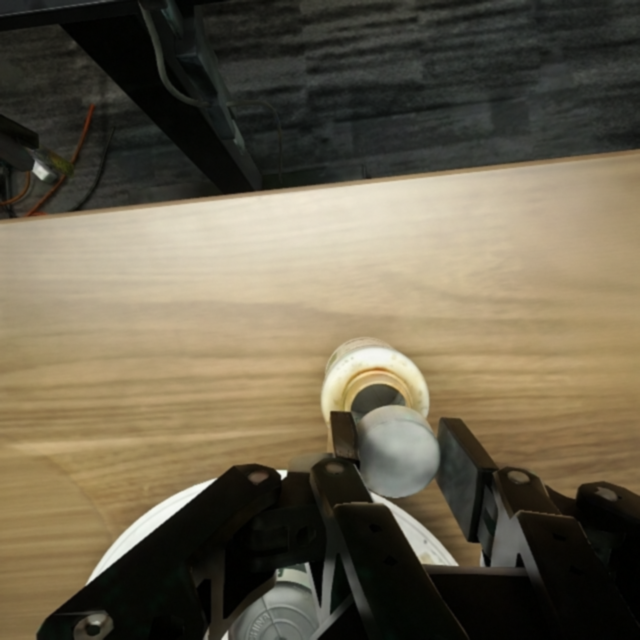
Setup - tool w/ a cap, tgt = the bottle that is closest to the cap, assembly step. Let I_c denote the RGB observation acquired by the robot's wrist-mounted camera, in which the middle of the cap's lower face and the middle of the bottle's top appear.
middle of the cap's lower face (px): (391, 443)
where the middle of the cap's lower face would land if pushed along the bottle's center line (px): (389, 438)
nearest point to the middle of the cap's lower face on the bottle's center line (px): (381, 417)
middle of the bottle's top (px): (379, 412)
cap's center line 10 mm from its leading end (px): (397, 458)
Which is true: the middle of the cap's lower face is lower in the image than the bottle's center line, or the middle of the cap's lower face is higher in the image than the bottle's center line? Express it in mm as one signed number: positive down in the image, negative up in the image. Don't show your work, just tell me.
9
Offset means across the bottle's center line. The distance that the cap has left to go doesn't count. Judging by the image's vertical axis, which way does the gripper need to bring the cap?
Up
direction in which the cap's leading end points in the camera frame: [-0.04, -0.20, 0.98]
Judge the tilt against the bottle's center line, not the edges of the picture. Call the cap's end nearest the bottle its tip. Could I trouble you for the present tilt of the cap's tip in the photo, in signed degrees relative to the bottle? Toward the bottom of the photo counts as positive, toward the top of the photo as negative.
-10.7°
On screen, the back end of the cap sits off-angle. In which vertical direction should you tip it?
Up
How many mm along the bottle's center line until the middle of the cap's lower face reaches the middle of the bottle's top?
Unclear when looking along the axis: about 0 to 12 mm. A look from the side would settle it.
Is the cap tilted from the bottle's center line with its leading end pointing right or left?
left
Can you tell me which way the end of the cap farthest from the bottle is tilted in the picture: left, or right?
Right
